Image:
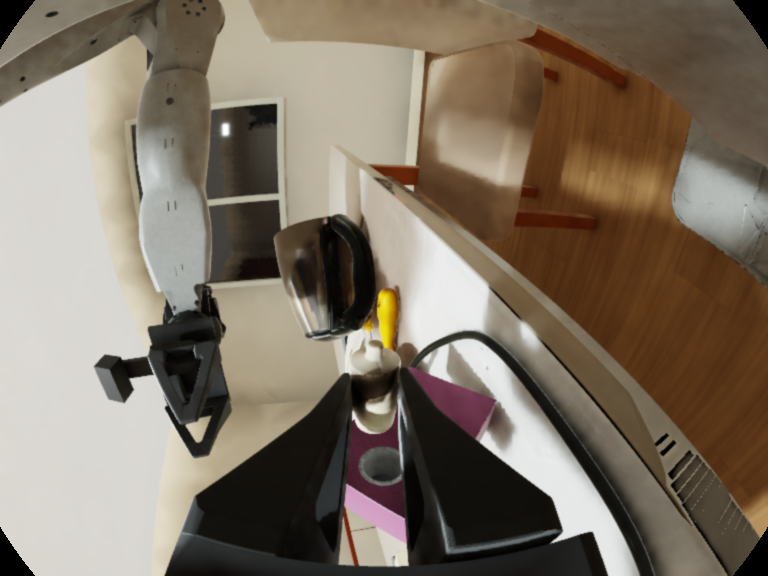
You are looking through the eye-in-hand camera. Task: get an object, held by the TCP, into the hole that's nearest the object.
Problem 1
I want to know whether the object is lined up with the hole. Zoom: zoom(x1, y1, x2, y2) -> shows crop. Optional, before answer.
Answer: zoom(240, 270, 470, 500)
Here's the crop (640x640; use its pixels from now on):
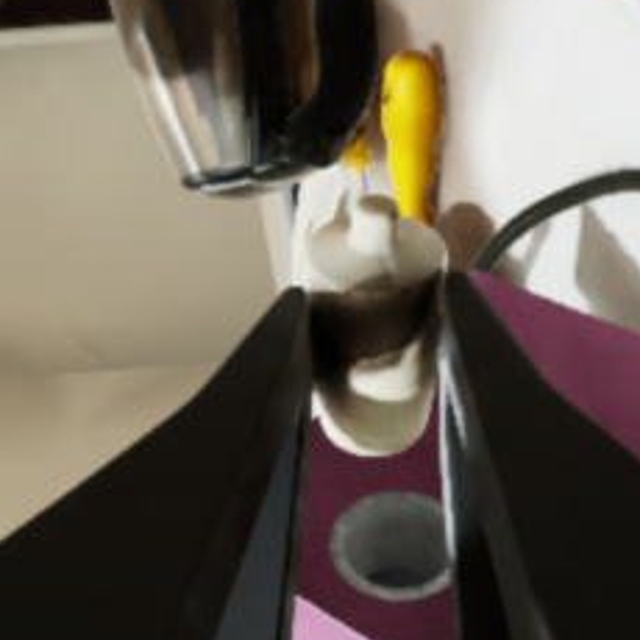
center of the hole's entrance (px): (399, 543)
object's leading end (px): (373, 419)
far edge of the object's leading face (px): (375, 382)
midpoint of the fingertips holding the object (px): (375, 313)
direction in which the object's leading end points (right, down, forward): [-0.03, 0.92, 0.39]
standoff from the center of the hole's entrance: 30.4 mm
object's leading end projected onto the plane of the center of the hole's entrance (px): (372, 534)
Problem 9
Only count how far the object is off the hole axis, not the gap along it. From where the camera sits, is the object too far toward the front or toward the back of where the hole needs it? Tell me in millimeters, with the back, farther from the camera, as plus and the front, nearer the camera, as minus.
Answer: +1.7 mm
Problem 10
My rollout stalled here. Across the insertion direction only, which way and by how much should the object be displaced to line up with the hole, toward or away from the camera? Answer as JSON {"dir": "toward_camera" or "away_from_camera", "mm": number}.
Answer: {"dir": "toward_camera", "mm": 1.7}
